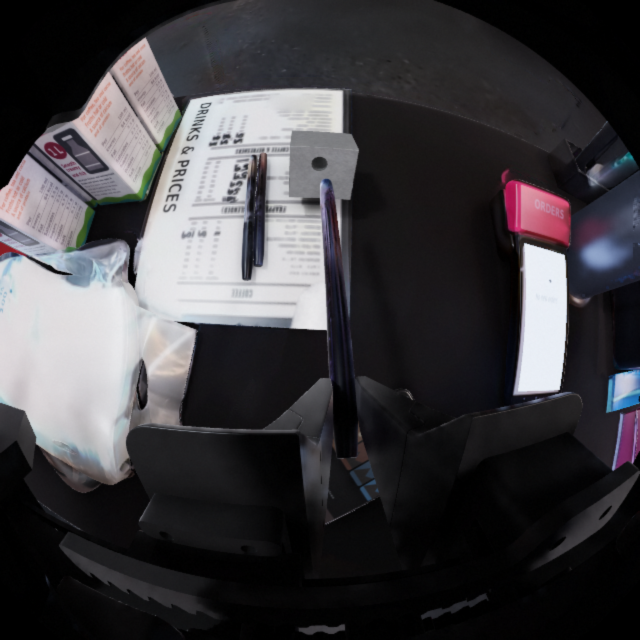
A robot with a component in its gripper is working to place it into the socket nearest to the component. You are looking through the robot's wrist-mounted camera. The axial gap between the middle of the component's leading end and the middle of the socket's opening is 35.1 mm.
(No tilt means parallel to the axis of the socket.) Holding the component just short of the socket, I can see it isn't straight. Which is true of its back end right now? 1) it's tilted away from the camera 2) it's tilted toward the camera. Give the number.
1

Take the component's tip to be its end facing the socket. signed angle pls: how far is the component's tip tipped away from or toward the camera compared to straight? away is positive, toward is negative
-5°

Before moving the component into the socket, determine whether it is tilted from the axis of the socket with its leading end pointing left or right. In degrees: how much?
Right, 1°

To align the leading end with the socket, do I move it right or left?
Left

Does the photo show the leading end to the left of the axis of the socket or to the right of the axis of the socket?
Right
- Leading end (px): (326, 182)
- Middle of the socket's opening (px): (319, 163)
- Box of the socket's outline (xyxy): [311, 156, 327, 171]
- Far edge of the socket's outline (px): (320, 171)
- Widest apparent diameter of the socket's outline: 17 px
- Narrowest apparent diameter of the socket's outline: 14 px
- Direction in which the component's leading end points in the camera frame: [-0.04, -0.87, 0.49]
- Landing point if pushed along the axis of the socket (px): (323, 162)
